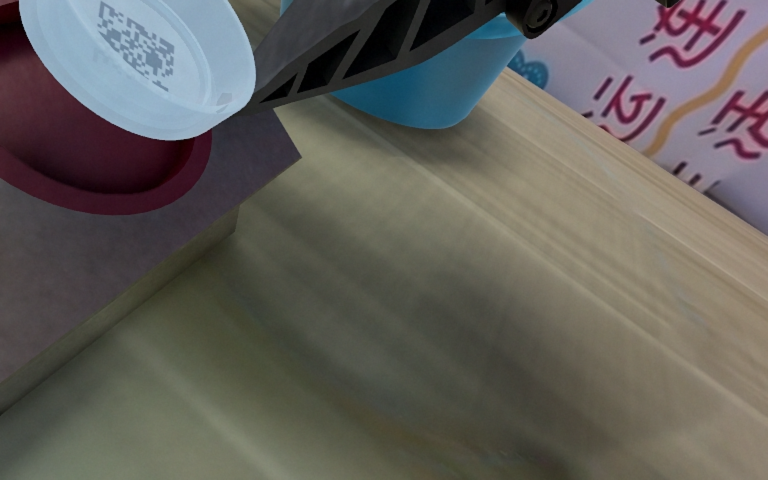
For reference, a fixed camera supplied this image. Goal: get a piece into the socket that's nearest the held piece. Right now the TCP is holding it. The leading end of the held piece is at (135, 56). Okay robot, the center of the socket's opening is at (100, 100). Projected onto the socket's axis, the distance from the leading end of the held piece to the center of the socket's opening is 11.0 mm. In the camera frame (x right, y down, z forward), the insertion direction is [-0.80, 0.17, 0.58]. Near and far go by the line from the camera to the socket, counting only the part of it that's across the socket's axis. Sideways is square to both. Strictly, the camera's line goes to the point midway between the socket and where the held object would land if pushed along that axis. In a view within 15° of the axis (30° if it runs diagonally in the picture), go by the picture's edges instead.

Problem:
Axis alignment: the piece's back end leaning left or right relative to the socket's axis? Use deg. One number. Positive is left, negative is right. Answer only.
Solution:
-1

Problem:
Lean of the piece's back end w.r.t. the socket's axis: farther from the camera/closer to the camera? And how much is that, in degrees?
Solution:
8° farther

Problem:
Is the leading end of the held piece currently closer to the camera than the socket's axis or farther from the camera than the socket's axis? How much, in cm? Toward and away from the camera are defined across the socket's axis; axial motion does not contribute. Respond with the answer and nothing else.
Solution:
0.47 cm farther

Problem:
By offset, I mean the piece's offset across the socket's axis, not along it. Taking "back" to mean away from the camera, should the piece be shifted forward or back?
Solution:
forward

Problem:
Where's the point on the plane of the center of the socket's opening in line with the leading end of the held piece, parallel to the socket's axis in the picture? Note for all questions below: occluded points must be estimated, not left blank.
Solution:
(110, 81)

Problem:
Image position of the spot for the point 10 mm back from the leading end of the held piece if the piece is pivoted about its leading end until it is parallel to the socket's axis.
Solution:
(161, 29)
